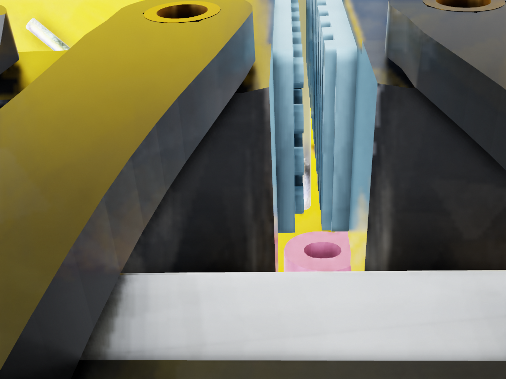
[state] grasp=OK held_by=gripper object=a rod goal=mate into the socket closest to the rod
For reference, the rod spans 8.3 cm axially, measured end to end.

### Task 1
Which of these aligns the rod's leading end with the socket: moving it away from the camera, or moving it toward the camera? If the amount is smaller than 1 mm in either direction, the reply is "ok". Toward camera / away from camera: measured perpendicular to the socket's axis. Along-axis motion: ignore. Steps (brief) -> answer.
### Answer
Leading end at x=303, y=206, socket at x=322, y=250
Gap along the axis ≈ 13.5 mm
Pushed straight in, it lands at x=302, y=256
Its miss has a component of 7.1 px toward the camera
Scale that way ≈ 2.14 px/mm
Offset = 7.1 / 2.14 = 3.3 mm
=> Away

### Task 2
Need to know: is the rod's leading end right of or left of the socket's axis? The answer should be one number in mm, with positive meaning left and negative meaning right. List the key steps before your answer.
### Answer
Leading end at x=303, y=206, socket at x=322, y=250
Gap along the axis ≈ 13.5 mm
Pushed straight in, it lands at x=302, y=256
Its miss has a component of 19.7 px left
Scale that way ≈ 4.11 px/mm
Offset = 19.7 / 4.11 = 4.8 mm
=> +4.8

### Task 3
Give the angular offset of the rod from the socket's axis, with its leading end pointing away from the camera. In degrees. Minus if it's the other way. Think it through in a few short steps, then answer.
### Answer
If it were straight, the rod would be seen about 63° from end-on
It's seen about 56° from end-on
Its rear end leans 63 - 56 = 7° toward the camera, so its leading end points away from the camera
=> +7
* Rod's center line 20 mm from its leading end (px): x=304, y=129
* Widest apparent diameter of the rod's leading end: 14 px
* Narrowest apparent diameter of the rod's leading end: 8 px
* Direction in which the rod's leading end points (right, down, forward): [0.04, 0.84, 0.54]
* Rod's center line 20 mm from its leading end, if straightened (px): x=304, y=125
